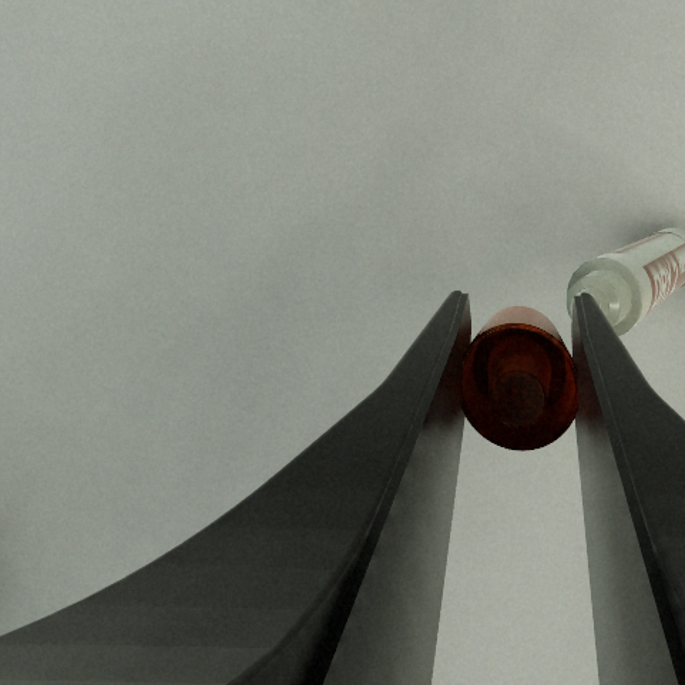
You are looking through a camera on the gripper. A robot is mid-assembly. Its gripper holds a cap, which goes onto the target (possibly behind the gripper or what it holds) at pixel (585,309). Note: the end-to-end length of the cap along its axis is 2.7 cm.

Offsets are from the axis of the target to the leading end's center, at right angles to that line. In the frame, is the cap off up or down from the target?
down

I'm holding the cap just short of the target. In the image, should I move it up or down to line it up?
up

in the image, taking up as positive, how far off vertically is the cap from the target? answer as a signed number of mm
-3.0 mm

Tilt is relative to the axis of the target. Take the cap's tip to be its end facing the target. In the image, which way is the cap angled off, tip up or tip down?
Tip up

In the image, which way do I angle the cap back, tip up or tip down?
Tip down

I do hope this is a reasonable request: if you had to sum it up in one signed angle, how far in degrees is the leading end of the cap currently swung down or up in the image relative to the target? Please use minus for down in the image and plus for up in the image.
+4°

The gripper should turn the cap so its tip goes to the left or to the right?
So the tip goes to the right.

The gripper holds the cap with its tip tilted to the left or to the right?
The tip is tilted to the left.

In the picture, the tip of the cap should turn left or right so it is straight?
right

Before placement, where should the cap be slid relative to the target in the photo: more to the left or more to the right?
It should be slid more to the right.
